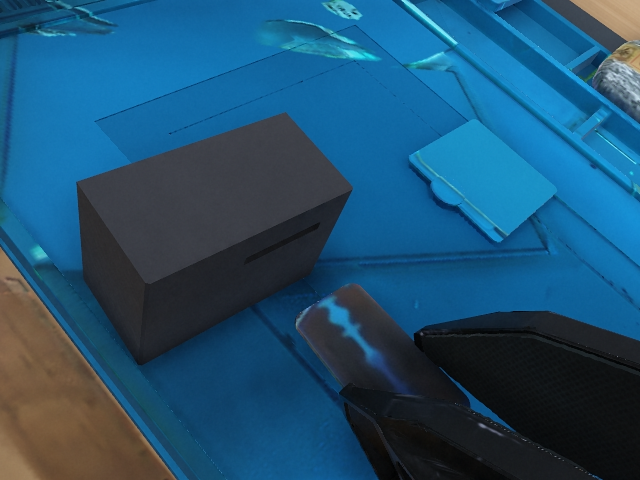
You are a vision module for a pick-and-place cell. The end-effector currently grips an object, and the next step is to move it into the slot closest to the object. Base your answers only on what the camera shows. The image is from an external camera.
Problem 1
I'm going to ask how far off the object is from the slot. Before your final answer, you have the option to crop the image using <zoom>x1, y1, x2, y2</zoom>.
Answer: <zoom>140, 160, 460, 480</zoom>
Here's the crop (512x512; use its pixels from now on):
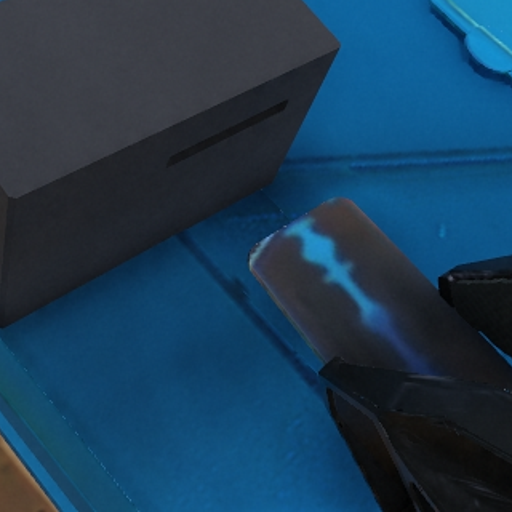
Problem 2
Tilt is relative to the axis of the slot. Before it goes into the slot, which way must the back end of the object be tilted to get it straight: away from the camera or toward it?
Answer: The back end must be tilted 3° away from the camera.
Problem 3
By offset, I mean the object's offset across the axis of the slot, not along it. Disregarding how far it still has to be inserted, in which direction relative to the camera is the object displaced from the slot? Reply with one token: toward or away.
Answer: toward
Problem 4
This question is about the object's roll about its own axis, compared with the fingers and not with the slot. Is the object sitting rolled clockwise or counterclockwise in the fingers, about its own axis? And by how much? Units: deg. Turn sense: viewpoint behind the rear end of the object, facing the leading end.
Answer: 0°
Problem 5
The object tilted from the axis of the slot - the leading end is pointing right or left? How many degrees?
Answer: 1° left
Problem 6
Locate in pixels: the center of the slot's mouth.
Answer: [229, 132]
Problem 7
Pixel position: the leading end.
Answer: [293, 221]
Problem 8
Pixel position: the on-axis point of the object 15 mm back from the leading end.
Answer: [359, 299]
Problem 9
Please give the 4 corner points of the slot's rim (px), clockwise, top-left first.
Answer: [169, 157], [289, 98], [284, 109], [165, 168]
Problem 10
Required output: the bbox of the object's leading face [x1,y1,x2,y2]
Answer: [240, 191, 341, 253]
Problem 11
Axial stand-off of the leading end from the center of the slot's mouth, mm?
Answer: 18.8 mm
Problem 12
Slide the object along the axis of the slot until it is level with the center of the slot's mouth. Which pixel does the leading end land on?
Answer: [217, 127]
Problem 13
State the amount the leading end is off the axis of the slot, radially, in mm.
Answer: 4.9
